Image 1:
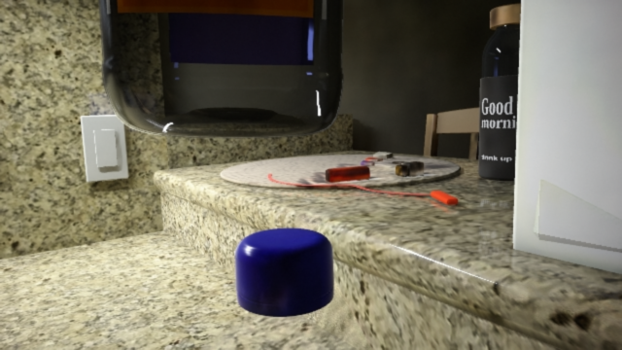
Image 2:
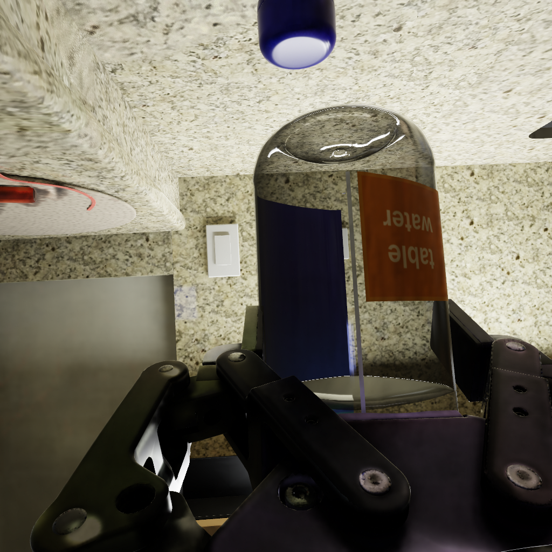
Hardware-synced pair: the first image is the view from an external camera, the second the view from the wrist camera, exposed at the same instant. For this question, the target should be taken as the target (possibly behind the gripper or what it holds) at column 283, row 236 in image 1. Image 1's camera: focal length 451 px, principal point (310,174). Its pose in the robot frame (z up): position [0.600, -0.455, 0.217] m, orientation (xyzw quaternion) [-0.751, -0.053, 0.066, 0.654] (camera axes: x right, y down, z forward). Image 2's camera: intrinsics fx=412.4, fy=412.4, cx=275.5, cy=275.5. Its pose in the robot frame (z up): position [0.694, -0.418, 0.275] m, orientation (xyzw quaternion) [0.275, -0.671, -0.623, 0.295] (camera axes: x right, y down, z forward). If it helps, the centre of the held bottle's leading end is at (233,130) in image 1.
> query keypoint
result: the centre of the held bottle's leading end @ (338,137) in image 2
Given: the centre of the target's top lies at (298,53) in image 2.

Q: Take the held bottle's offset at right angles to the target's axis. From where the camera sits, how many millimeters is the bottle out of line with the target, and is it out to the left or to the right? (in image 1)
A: 13.4 mm, to the left

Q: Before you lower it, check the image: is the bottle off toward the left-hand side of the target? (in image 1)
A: Yes

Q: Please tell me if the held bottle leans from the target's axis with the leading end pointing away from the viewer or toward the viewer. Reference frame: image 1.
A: away

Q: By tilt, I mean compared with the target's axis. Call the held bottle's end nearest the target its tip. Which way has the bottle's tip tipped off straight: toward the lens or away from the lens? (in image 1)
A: Away from the lens, by 3°.

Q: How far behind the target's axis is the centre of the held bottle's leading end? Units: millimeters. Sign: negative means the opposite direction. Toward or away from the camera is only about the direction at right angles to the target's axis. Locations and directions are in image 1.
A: -5.7

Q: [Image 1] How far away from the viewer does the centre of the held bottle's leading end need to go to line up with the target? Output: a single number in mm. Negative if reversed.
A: 5.7

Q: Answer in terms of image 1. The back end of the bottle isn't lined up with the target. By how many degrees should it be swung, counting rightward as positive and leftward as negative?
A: -2°

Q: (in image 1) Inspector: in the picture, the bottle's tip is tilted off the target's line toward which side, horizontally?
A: Left
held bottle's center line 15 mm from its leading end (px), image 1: (233,76)
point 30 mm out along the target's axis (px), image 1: (279,140)
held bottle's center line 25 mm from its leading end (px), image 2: (342,198)
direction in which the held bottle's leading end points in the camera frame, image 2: [-0.04, -0.99, 0.11]
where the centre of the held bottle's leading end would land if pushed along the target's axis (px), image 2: (333,54)
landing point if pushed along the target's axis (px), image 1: (239,244)
